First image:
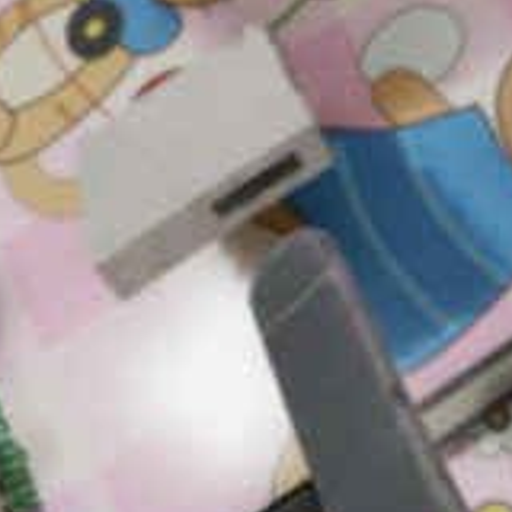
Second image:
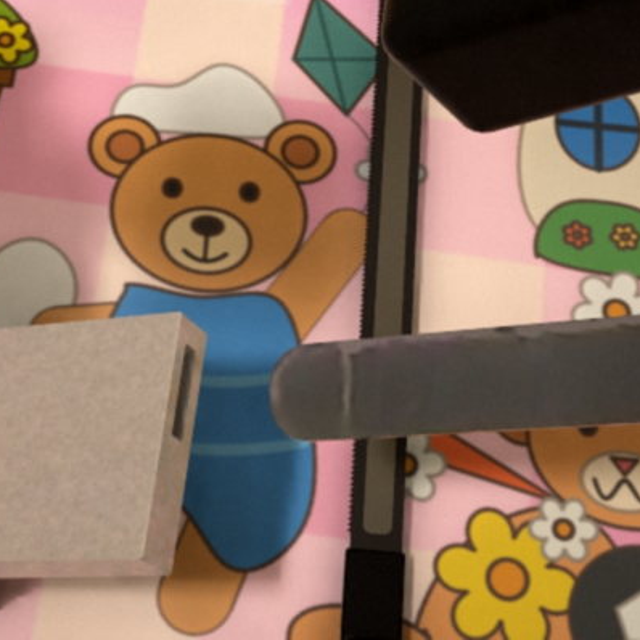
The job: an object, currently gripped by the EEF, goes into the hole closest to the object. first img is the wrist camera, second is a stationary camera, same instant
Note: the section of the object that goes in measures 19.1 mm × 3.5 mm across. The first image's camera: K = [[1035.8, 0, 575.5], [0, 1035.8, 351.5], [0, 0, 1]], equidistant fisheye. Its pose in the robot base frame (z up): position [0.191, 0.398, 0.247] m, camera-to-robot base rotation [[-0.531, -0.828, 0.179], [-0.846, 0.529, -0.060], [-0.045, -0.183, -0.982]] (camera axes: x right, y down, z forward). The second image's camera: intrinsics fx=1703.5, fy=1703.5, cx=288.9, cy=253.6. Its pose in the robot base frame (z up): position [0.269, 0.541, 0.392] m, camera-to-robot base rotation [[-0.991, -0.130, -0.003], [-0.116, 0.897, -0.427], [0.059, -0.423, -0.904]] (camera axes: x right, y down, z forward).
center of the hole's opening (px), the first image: x=256, y=185
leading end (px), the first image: x=282, y=250
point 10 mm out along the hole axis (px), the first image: x=267, y=212
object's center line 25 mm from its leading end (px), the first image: x=317, y=334
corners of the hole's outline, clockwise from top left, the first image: x=208, y=206, x=294, y=150, x=305, y=165, x=220, y=220
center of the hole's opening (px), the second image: x=184, y=392
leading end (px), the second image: x=272, y=394
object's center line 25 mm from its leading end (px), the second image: x=387, y=386
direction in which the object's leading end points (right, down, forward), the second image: [-0.89, 0.10, 0.45]
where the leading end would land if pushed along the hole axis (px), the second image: x=189, y=399
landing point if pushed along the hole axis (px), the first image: x=260, y=196

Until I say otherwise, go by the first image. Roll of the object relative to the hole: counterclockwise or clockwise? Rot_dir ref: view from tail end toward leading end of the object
counterclockwise

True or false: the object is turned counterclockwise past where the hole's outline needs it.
True

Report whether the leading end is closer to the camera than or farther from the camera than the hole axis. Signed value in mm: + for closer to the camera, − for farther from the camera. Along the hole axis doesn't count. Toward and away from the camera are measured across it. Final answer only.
-2.6

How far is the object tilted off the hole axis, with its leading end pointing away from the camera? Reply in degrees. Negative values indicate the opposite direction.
1

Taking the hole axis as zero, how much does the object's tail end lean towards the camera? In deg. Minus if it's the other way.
1

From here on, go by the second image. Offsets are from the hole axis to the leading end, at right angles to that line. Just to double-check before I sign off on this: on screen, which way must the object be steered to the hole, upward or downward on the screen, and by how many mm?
Upward, 1.6 mm

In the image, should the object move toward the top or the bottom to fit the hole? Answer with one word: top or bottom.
top
